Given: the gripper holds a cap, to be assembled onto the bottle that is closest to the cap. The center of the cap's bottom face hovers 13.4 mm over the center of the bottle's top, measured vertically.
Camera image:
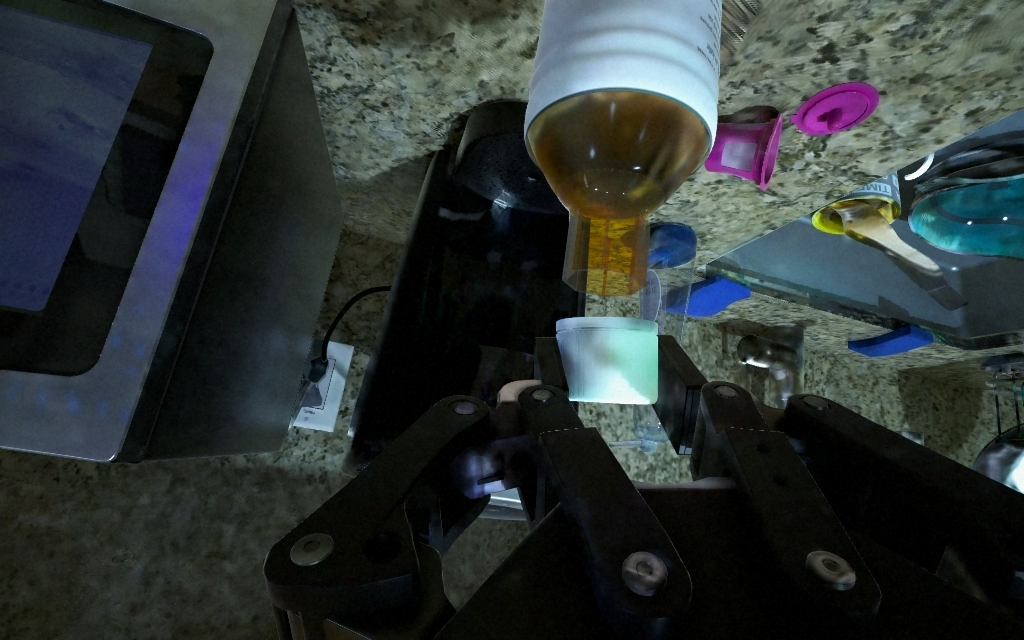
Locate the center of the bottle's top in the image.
(602, 283)
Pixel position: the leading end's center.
(606, 323)
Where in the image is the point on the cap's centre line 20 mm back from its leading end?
(604, 386)
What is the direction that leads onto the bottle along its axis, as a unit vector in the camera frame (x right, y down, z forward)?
[0.15, -0.95, 0.26]
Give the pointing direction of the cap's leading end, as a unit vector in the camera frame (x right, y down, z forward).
[0.05, -0.99, 0.14]
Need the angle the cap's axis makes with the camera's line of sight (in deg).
82°
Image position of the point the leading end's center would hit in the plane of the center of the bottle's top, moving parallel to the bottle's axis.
(610, 283)
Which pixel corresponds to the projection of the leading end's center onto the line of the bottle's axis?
(598, 322)
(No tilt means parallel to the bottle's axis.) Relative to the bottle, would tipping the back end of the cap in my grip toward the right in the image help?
No
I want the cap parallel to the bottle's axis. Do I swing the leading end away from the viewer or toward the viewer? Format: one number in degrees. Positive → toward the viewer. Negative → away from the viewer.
-8
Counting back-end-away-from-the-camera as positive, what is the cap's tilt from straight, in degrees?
8 degrees
